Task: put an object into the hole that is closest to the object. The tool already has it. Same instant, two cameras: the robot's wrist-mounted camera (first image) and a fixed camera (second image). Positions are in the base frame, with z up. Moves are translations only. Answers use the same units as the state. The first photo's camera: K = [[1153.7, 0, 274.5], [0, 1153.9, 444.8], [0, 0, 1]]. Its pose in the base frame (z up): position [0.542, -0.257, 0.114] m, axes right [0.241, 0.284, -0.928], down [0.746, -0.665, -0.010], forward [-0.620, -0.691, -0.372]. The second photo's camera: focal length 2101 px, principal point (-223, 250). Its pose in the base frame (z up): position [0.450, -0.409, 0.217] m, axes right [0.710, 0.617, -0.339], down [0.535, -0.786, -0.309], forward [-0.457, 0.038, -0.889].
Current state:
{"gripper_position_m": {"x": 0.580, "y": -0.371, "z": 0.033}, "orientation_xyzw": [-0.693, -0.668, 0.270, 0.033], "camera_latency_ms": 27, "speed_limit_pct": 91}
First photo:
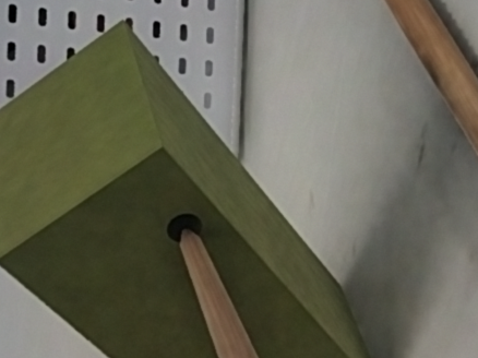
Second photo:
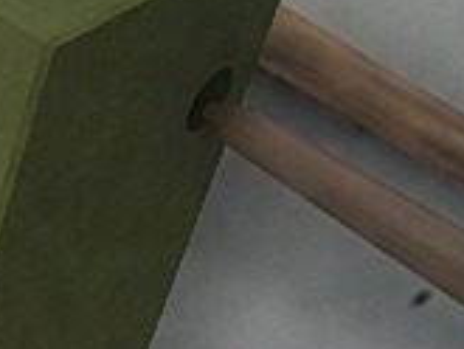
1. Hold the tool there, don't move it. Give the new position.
{"x": 0.580, "y": -0.371, "z": 0.033}
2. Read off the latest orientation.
[-0.693, -0.668, 0.270, 0.033]
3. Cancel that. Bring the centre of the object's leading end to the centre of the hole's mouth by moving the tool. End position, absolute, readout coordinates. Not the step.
{"x": 0.580, "y": -0.370, "z": 0.033}
